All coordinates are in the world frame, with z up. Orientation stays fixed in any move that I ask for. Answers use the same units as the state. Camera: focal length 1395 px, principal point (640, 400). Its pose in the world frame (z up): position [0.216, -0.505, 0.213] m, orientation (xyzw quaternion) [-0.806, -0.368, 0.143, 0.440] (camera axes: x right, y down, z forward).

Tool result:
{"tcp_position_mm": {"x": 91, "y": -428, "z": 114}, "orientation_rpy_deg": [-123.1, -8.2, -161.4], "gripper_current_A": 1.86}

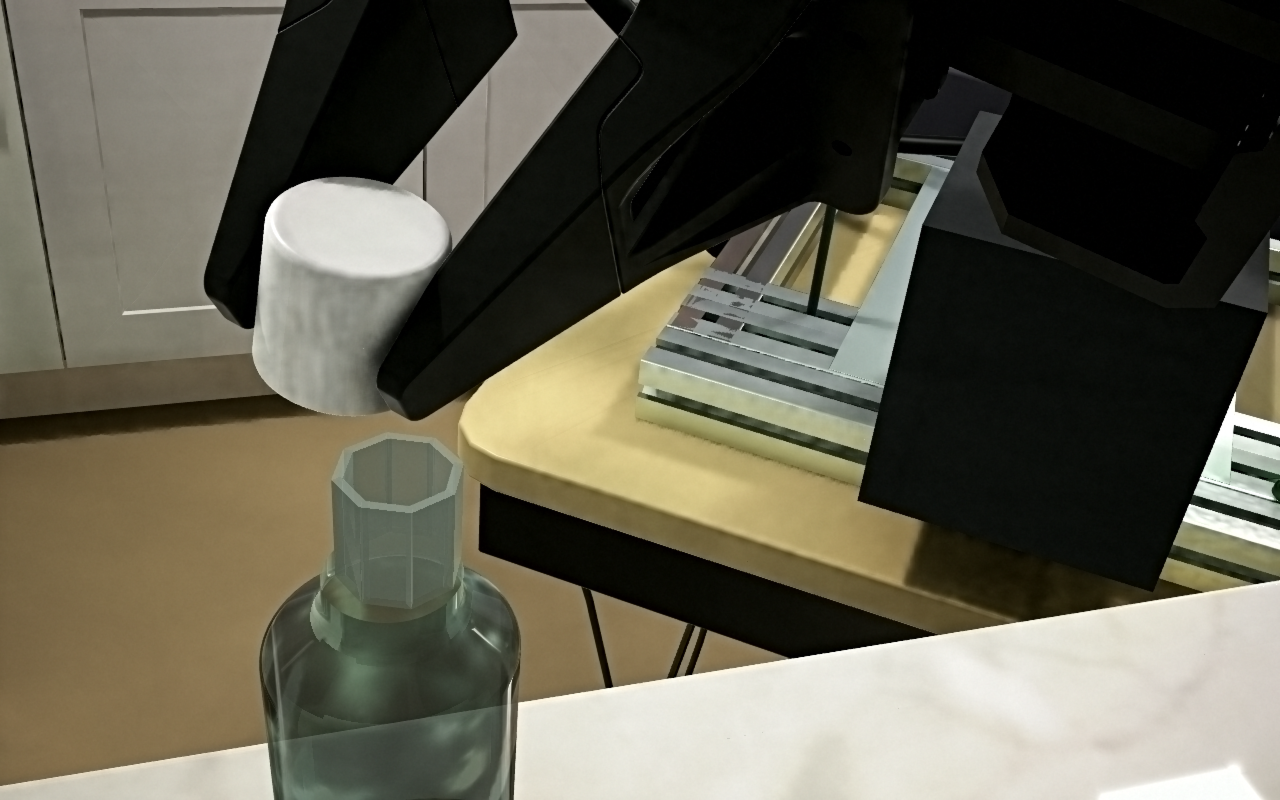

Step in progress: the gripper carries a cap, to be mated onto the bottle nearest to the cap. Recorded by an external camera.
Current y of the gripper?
-428
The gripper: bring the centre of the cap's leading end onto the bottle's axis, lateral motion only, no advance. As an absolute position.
{"x": 97, "y": -424, "z": 114}
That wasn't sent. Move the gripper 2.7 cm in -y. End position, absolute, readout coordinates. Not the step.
{"x": 91, "y": -455, "z": 114}
